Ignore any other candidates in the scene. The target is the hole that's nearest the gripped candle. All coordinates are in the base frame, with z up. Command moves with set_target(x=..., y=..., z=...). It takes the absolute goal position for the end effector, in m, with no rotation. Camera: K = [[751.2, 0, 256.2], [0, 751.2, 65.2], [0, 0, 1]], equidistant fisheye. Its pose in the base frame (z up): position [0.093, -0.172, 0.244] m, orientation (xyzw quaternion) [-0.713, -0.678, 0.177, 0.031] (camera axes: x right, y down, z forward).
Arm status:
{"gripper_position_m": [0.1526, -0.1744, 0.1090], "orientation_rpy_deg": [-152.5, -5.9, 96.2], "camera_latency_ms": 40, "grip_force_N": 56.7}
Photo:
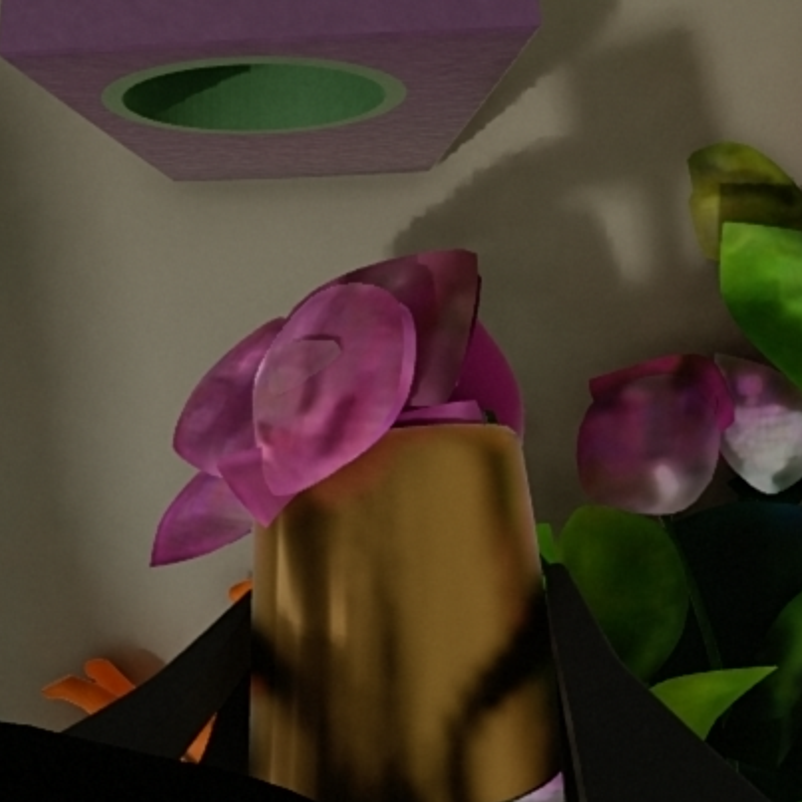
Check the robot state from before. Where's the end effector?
[0.1526, -0.1744, 0.1090]
